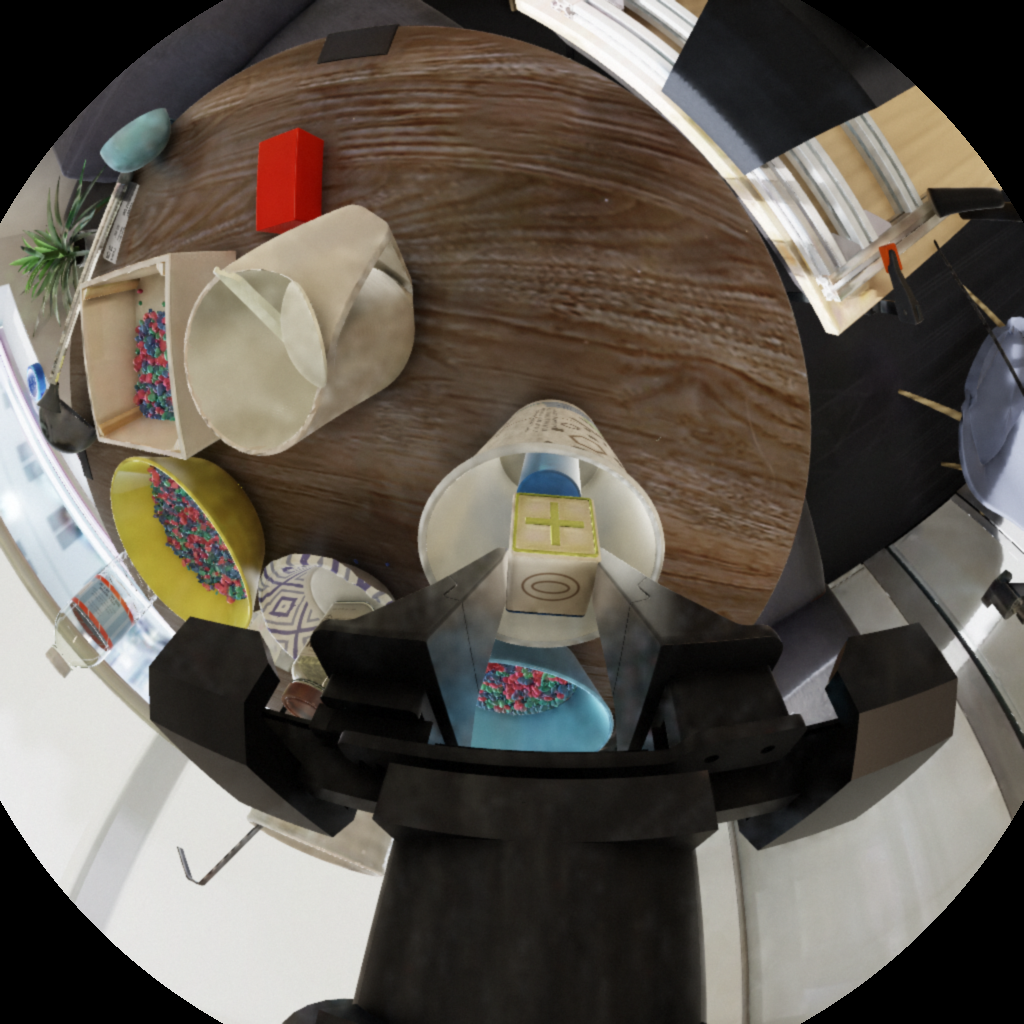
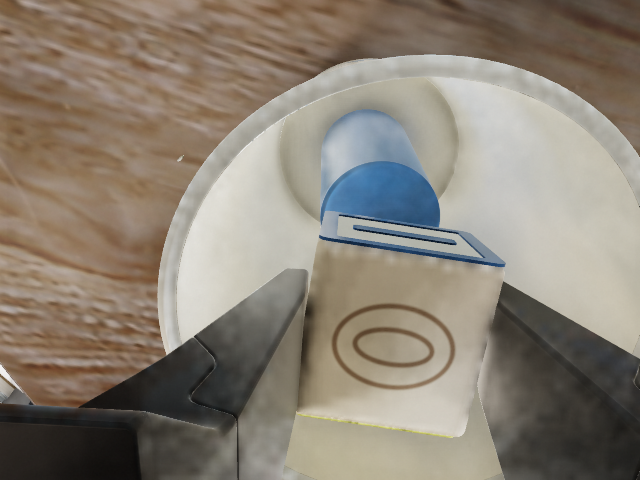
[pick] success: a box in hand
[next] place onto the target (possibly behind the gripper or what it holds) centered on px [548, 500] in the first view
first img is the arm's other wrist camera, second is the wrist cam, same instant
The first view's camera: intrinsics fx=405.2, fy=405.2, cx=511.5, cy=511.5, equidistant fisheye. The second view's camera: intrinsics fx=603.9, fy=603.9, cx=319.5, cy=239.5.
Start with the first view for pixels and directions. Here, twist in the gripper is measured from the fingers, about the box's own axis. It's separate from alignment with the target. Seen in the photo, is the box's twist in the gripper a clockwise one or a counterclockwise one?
It's a clockwise twist.

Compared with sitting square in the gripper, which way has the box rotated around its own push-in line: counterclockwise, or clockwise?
It has rotated clockwise, by 7 degrees.

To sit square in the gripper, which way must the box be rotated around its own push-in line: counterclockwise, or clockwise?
It must be rotated counterclockwise, by 7 degrees.

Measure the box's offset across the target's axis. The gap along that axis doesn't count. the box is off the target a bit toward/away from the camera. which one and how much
toward, 4.6 mm

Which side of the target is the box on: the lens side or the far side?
the lens side

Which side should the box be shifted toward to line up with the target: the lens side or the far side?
the far side

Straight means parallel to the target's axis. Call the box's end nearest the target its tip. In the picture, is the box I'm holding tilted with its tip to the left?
Yes

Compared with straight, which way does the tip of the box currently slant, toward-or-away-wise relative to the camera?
Toward the camera

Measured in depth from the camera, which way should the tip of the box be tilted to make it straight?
Away from the camera

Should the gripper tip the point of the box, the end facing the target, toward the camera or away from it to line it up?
Away from it

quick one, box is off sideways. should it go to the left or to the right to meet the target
to the left

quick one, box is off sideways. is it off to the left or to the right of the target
to the right
